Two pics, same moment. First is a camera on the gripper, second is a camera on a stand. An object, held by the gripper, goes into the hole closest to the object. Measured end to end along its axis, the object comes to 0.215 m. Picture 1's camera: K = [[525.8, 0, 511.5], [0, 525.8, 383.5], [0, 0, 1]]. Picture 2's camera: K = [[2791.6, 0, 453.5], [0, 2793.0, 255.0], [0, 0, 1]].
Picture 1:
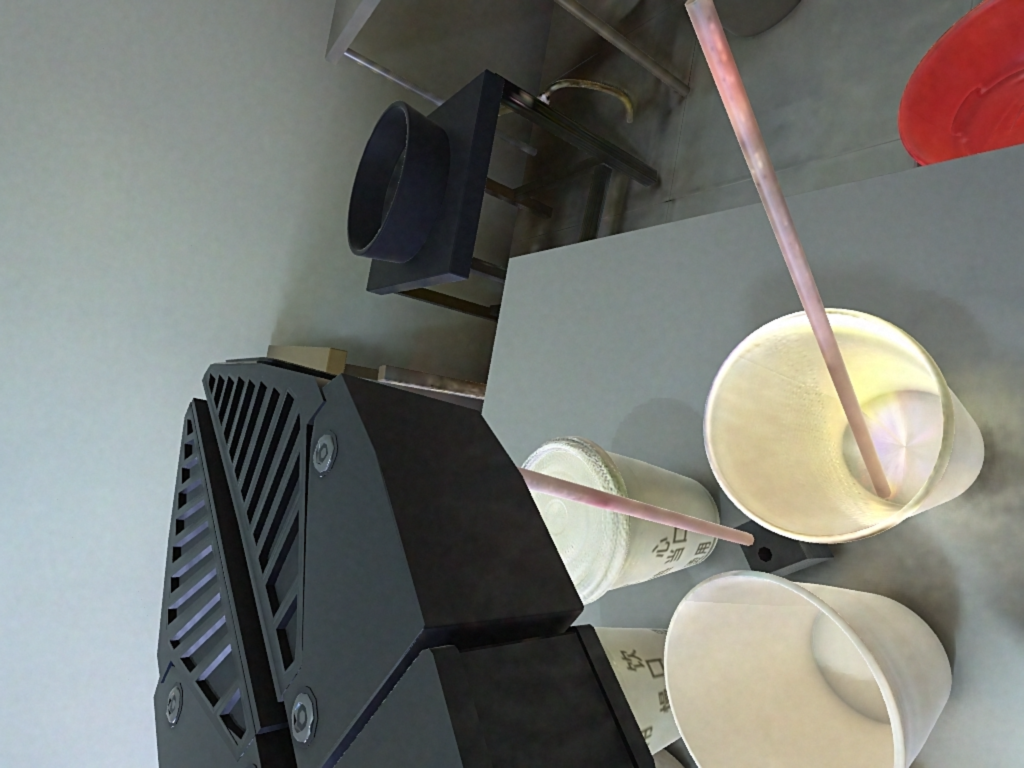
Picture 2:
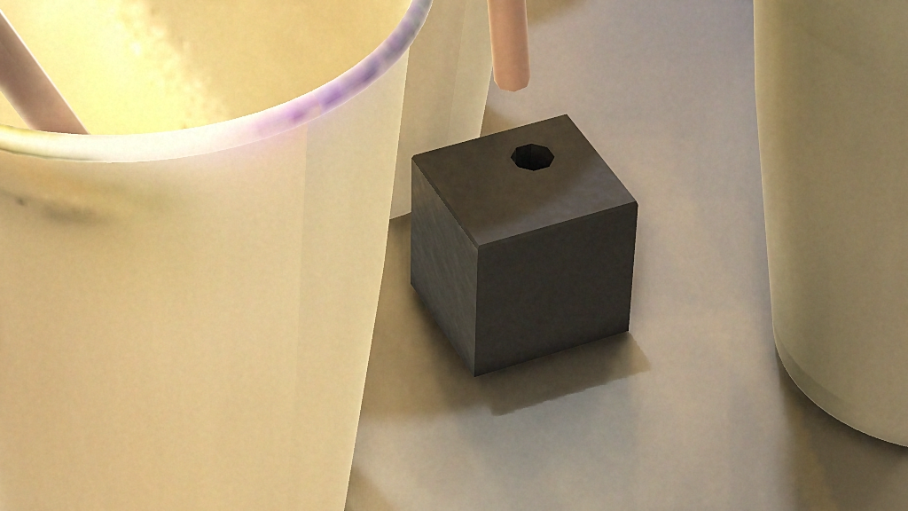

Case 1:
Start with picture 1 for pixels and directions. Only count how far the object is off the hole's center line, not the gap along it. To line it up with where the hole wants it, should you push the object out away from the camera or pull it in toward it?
Push out
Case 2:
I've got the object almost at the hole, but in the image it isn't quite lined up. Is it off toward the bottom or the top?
top
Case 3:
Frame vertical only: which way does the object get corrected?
Toward the bottom
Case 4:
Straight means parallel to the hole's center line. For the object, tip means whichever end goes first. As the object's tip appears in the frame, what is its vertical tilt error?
Tip tilted down
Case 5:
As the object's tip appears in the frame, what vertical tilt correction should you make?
Tip tilted up
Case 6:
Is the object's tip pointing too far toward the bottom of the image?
Yes
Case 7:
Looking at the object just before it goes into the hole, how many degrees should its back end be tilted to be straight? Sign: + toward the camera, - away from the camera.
-6°
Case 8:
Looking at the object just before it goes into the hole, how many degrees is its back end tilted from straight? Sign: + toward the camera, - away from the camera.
+6°
